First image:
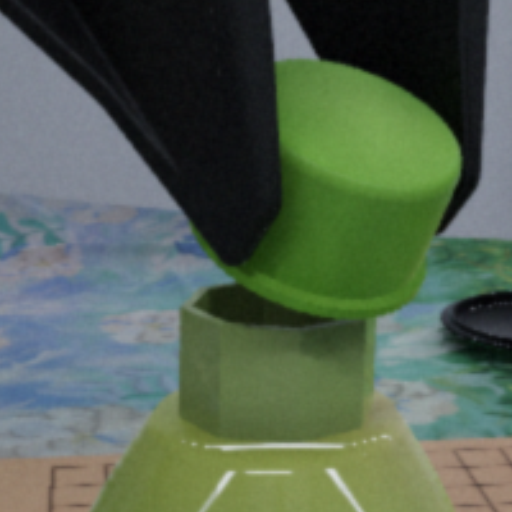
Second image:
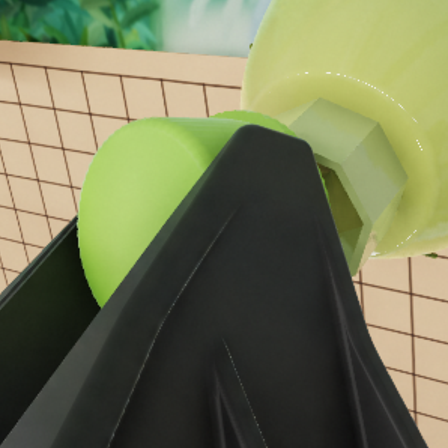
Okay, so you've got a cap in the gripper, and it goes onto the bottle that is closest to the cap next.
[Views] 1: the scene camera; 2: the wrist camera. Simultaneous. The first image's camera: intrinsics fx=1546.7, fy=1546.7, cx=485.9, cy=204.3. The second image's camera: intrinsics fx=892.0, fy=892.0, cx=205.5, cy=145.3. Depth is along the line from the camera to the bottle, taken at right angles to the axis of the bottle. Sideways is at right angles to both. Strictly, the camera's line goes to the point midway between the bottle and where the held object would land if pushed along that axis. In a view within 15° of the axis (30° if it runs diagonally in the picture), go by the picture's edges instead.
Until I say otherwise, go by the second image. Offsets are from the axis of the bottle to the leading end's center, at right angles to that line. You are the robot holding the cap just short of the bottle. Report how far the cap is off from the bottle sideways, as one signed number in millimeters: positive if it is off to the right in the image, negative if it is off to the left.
-4.5 mm
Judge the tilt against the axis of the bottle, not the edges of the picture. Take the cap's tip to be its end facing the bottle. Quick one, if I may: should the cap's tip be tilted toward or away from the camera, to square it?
Toward
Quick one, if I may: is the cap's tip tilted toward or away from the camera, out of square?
Away
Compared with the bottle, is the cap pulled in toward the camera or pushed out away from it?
Pulled in
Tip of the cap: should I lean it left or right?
Left.
